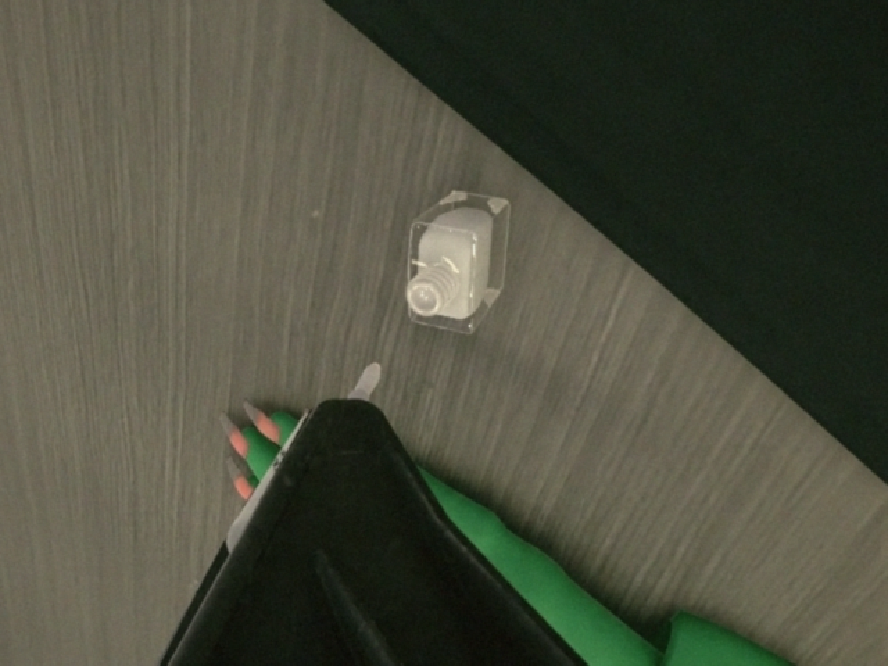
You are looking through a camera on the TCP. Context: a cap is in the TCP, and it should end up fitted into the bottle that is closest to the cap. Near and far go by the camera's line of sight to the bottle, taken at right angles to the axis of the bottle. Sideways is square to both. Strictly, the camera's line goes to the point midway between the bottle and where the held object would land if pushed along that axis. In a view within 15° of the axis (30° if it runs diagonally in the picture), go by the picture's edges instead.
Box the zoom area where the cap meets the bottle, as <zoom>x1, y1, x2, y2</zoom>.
<zoom>320, 240, 480, 400</zoom>
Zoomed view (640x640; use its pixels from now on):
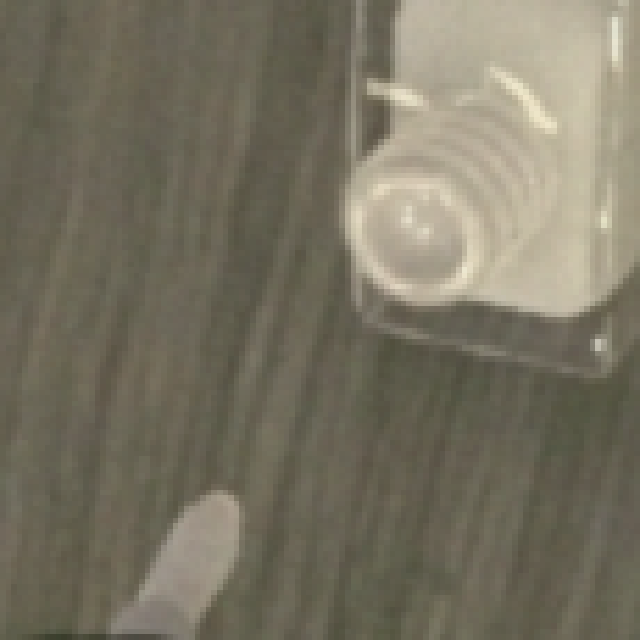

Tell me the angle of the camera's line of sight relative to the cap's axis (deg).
38

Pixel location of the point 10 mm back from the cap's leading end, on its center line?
(168, 607)

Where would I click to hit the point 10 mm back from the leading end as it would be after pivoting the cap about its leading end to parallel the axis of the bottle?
(141, 599)

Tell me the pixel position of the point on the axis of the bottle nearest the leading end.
(193, 465)

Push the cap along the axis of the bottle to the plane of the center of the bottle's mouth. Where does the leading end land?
(437, 277)

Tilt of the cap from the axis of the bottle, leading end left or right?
left

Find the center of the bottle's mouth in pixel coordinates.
(411, 238)

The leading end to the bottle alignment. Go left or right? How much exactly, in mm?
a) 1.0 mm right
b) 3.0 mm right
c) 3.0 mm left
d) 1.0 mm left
c

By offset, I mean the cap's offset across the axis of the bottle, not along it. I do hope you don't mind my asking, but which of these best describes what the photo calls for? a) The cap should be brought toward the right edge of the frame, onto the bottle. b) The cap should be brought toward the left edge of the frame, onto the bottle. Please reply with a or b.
b

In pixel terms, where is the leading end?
(224, 509)

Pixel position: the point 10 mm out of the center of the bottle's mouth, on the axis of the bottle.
(348, 304)

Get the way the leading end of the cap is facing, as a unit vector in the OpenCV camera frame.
[0.22, -0.50, 0.84]

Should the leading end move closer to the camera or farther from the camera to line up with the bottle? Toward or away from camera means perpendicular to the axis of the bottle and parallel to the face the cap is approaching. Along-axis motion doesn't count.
closer

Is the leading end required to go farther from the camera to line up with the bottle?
no
